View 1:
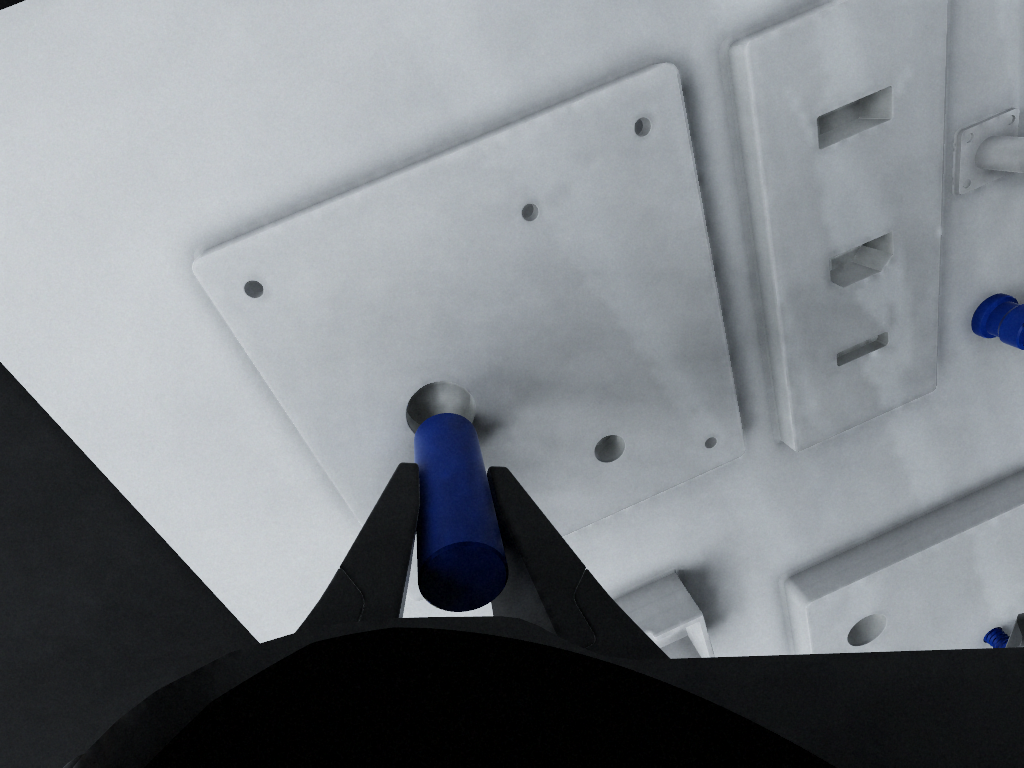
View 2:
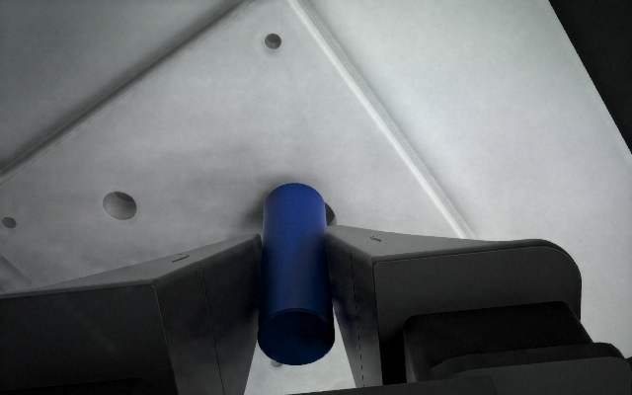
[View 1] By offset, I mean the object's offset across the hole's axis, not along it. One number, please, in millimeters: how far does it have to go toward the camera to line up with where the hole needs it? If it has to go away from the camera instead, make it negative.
+7 mm

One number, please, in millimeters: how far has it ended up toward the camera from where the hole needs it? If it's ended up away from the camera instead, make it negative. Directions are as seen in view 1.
-7 mm

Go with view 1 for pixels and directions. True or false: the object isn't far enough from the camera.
False

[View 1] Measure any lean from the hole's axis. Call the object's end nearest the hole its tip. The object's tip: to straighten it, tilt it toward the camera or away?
Toward, by 2°.

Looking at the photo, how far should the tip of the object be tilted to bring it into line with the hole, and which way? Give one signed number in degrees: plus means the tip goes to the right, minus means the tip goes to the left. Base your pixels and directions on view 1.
-3°

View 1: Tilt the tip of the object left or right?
Left

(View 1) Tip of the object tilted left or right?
Right
